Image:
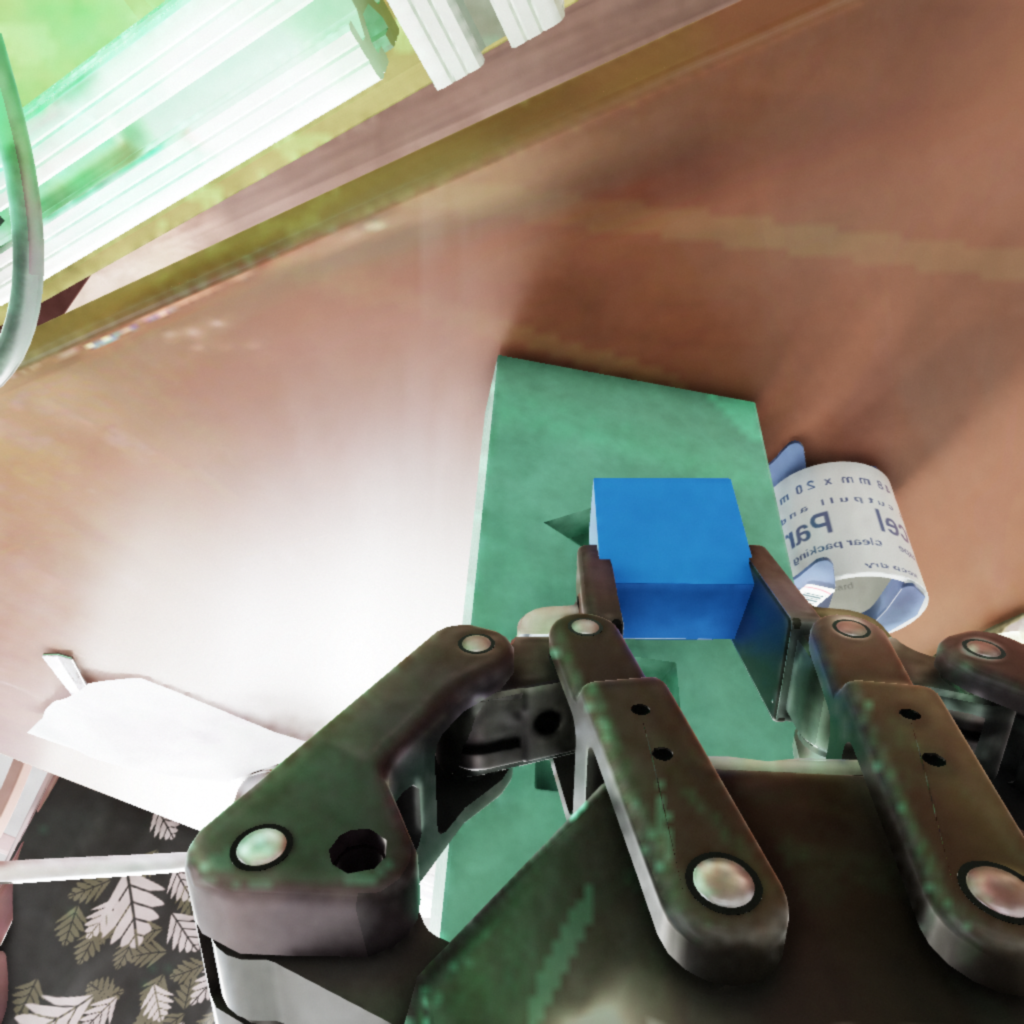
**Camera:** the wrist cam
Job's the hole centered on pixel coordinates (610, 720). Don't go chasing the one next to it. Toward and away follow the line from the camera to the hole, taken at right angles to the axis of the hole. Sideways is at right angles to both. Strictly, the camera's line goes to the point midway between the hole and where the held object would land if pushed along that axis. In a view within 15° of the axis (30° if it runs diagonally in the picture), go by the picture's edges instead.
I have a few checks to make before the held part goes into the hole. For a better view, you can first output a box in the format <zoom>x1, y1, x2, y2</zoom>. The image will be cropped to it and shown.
<zoom>340, 400, 880, 940</zoom>
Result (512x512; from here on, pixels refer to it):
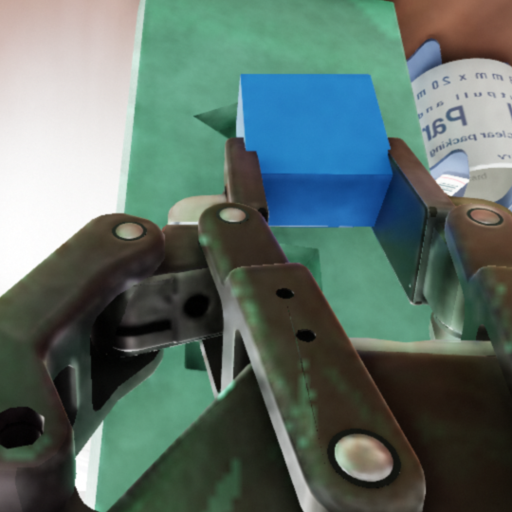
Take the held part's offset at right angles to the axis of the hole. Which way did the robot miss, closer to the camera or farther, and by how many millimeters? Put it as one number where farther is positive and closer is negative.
+23 mm
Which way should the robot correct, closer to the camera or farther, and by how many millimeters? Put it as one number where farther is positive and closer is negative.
-23 mm
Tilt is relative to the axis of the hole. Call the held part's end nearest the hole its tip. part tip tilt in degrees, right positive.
14
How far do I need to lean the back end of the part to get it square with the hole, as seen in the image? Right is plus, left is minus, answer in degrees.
14°
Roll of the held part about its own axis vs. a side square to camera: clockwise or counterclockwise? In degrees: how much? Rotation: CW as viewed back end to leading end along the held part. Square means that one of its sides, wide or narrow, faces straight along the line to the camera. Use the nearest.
15° counterclockwise
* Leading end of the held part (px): [300, 185]
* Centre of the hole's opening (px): [256, 304]
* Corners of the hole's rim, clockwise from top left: [189, 230], [318, 248], [331, 385], [184, 368]
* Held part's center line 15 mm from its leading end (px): [308, 145]
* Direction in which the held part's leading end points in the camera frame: [0.02, 0.71, 0.71]
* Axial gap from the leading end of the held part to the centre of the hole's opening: 23 mm
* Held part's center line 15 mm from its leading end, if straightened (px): [322, 152]
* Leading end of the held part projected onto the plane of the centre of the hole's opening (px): [273, 226]
